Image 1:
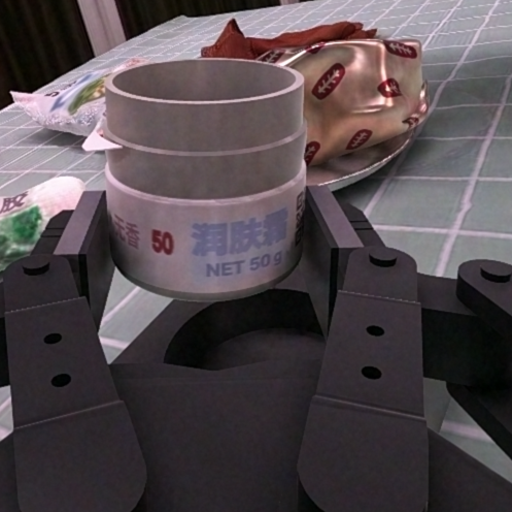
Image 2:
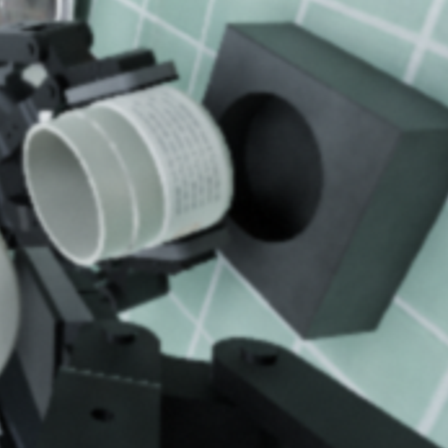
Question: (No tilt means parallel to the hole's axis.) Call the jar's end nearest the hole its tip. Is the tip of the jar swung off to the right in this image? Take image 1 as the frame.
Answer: No.
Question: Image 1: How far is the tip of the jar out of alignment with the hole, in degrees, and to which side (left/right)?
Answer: 13 degrees, left
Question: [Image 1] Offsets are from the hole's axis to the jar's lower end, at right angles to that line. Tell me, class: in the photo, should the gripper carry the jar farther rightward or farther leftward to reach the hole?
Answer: It should carry it farther rightward.
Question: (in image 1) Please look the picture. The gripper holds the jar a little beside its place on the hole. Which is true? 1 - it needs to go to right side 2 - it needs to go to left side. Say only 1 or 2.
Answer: 1
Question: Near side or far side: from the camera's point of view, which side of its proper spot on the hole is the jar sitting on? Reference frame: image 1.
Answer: Far side
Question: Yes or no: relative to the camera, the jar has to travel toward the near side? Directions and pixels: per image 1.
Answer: Yes
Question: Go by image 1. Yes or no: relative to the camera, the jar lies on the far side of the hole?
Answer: Yes
